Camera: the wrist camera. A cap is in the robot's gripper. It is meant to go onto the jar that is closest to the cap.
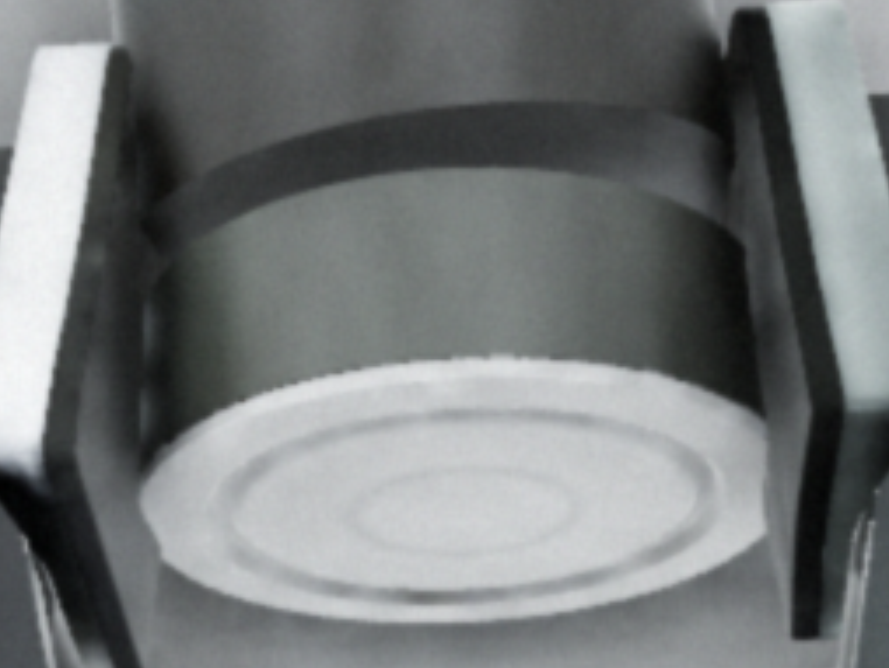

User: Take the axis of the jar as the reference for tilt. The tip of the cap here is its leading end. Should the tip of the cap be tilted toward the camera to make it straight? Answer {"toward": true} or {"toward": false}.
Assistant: {"toward": true}
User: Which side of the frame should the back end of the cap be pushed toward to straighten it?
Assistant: Right
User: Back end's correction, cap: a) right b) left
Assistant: a
